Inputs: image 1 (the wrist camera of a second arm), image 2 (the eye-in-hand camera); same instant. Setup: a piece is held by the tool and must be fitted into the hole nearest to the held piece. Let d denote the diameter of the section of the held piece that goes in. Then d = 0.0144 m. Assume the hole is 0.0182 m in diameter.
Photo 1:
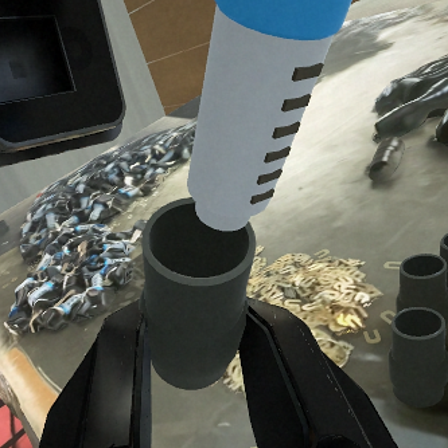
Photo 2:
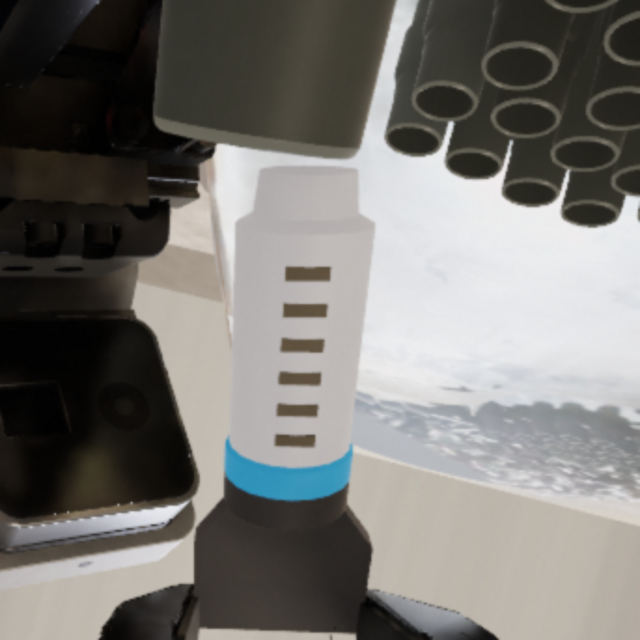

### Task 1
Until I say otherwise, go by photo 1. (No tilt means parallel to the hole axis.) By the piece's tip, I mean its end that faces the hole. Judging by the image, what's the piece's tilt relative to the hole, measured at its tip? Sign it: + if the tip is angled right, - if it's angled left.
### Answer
-5.7°

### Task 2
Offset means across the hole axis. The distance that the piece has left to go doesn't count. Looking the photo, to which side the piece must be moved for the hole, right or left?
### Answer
Left

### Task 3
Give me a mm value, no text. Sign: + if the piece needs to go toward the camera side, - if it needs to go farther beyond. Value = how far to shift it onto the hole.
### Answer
4.6

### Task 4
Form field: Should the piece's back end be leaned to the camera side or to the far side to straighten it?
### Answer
The back end should be leaned 5.1° to the camera side.

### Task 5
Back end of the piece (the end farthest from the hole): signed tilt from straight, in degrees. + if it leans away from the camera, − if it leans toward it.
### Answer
5.1°
